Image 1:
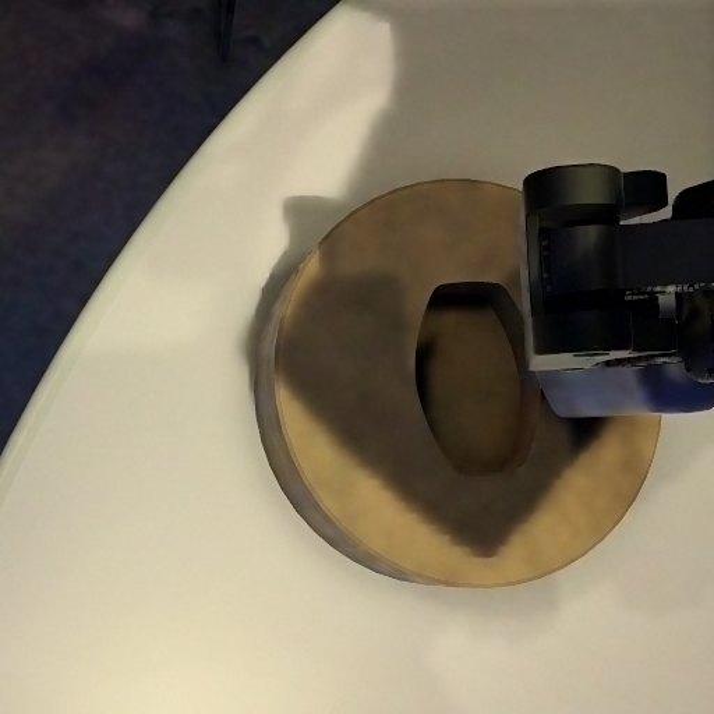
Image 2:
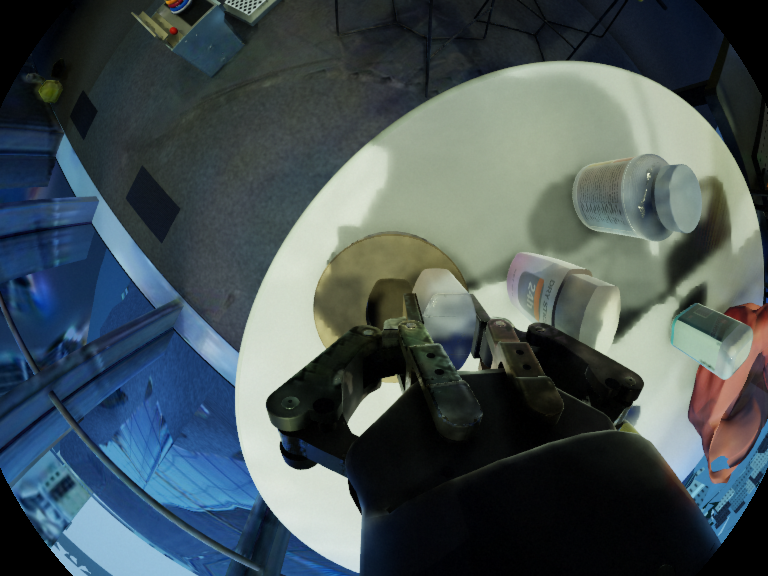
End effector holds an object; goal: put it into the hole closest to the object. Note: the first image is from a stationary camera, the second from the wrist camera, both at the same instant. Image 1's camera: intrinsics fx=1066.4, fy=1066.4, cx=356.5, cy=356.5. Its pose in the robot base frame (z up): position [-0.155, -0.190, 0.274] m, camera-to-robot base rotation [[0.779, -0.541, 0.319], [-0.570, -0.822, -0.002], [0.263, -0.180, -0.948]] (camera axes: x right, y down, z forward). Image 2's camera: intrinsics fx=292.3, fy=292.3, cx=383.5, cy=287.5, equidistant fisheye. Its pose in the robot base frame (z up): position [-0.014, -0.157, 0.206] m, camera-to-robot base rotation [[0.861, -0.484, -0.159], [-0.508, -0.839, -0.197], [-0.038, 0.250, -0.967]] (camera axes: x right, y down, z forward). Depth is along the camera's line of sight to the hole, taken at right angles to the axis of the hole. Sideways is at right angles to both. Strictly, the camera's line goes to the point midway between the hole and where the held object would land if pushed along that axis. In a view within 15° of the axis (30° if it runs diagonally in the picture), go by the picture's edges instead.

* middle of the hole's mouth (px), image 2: [391, 315]
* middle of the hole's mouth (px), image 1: [478, 376]
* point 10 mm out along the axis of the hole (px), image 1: [494, 369]
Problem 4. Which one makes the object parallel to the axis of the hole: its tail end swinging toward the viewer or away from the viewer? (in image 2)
toward
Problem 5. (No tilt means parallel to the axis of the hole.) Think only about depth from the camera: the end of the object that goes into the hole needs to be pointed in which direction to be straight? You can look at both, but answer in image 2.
Away from the camera
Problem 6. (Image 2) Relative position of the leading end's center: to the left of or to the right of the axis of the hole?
right
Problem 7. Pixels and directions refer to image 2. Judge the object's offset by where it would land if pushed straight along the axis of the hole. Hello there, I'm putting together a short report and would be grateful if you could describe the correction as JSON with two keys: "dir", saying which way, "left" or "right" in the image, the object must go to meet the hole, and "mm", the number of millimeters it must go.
{"dir": "left", "mm": 27.5}
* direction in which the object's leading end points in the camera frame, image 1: [-0.33, 0.08, 0.94]
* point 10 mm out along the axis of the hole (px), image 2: [391, 320]
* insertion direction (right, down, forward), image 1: [-0.26, 0.18, 0.95]
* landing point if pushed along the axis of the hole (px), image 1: [567, 332]
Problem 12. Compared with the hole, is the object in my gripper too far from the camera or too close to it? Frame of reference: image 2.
It's too close to the camera.
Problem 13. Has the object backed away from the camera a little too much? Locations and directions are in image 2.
No
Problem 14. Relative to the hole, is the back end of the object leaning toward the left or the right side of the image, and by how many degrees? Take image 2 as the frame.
Toward the right side, 2 degrees
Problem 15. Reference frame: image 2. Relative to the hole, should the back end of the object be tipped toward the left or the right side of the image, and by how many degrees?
Toward the left side, 2 degrees
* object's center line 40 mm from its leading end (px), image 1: [671, 310]
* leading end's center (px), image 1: [576, 328]
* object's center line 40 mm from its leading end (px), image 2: [447, 335]
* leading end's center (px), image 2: [433, 303]
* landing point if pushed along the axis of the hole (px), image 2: [432, 300]
